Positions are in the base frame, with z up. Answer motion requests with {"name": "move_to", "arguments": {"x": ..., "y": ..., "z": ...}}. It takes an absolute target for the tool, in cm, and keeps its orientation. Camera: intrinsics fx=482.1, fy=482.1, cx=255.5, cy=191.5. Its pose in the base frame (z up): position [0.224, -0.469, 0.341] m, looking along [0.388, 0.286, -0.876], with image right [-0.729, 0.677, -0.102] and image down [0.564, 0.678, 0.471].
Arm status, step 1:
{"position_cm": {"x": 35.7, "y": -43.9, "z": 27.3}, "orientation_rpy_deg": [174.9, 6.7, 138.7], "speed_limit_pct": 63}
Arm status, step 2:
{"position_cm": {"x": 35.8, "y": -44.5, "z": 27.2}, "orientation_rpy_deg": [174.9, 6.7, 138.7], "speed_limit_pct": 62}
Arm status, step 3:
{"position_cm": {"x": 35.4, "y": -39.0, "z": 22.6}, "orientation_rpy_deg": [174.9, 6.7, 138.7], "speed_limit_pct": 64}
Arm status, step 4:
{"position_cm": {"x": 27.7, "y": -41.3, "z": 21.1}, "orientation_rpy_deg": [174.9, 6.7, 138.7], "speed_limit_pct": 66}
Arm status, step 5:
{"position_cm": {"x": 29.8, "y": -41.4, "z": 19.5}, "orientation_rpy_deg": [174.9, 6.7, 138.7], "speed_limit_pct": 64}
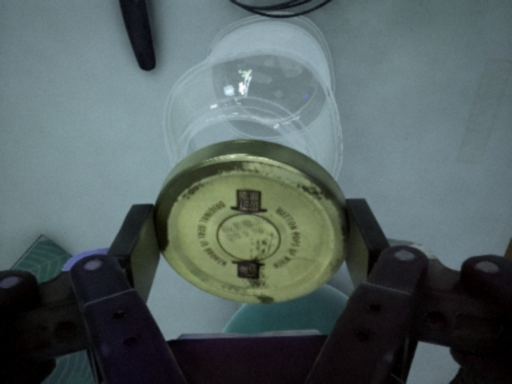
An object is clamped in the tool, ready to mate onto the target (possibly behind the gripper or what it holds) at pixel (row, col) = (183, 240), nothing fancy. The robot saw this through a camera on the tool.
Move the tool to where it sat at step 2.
{"name": "move_to", "arguments": {"x": 35.8, "y": -44.5, "z": 27.2}}
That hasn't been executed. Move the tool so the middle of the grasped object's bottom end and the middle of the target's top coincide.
{"name": "move_to", "arguments": {"x": 30.3, "y": -42.0, "z": 16.8}}
